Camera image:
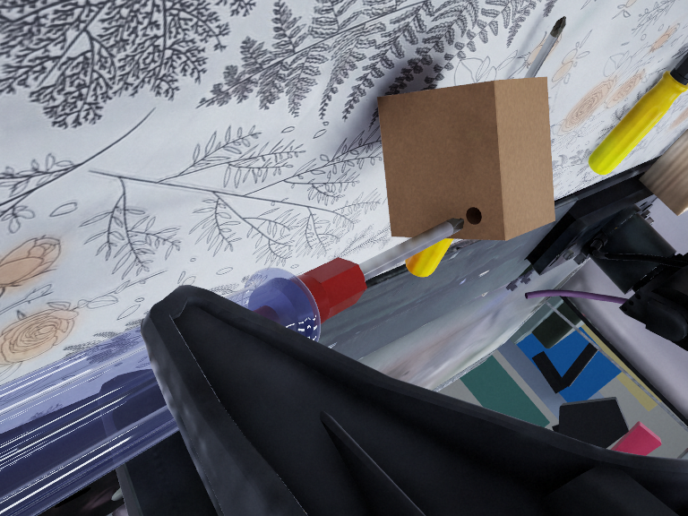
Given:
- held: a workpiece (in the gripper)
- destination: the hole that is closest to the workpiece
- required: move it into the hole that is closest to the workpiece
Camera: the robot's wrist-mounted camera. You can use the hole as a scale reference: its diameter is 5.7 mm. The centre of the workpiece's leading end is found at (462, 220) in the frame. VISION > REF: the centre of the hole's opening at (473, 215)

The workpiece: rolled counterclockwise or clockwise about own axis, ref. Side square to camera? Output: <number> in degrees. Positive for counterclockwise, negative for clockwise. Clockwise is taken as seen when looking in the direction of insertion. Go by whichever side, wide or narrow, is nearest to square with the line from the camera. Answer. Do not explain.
-23.7
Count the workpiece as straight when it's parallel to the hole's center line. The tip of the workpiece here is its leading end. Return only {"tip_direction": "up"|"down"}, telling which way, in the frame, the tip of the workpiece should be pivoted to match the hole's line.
{"tip_direction": "down"}
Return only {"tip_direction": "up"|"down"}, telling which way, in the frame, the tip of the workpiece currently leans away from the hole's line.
{"tip_direction": "up"}
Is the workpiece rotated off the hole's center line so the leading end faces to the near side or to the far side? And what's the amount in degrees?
far side, 2.3°
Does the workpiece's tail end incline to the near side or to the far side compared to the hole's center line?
near side
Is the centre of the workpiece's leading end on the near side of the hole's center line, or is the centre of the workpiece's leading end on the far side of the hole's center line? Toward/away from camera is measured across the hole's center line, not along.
near side
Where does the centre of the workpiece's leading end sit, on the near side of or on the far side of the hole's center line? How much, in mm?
near side, 1.9 mm
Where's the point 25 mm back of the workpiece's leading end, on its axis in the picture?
(419, 242)
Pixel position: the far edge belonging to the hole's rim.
(466, 218)
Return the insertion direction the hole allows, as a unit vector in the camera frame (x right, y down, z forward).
[0.66, -0.22, 0.72]
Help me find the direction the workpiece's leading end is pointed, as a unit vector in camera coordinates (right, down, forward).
[0.61, -0.29, 0.74]
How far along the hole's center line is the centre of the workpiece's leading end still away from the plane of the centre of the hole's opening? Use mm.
9.5 mm
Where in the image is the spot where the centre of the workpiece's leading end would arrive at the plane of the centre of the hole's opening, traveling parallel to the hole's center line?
(478, 215)
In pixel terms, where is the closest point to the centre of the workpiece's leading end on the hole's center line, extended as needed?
(457, 221)
